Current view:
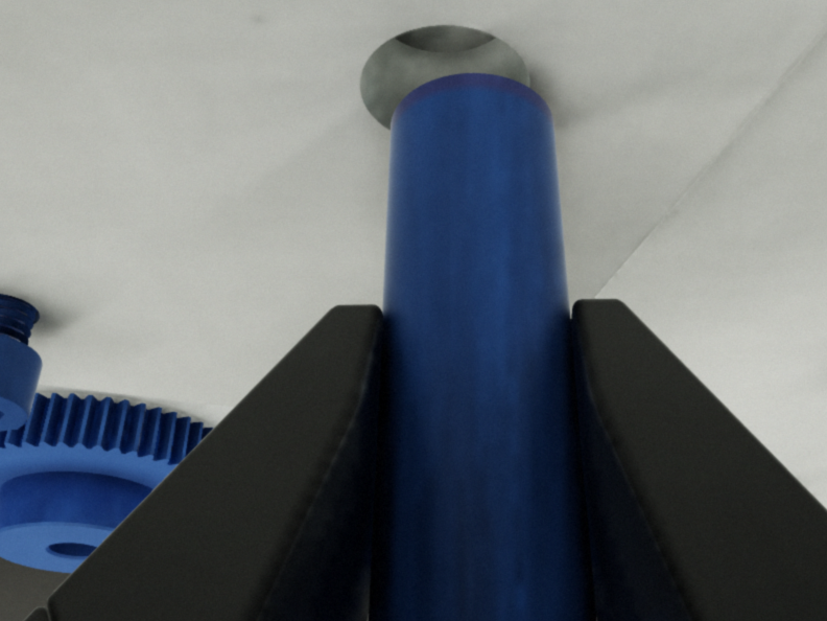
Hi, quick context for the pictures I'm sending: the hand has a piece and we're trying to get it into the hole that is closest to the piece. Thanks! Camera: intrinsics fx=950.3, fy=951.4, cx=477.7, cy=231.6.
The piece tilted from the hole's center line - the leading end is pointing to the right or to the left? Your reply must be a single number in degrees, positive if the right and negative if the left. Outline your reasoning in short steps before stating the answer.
Leading end at (472, 126)
30 mm back along its center line: (478, 406)
If it were straight, that would be at (480, 406)
The difference has a component of 1.9 px to the left
At about 12.29 px/mm, that's 1.9 / 12.29 = 0.2 mm
Its back end leans asin(0.2 / 30) = 0° that way
Final answer: 0

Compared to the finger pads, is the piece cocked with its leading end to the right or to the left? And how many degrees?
1 degree left

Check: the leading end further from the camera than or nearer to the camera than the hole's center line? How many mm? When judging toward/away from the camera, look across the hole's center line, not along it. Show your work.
Leading end at (472, 126), hole at (445, 89)
Gap along the axis ≈ 3.5 mm
Pushed straight in, it lands at (471, 100)
Its miss has a component of 11.1 px further from the camera
Scale that way ≈ 6.84 px/mm
Offset = 11.1 / 6.84 = 1.6 mm
Final answer: 1.6 mm further

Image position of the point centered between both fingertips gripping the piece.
(491, 328)

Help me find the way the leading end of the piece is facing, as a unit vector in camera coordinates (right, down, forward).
[-0.02, -0.82, 0.57]
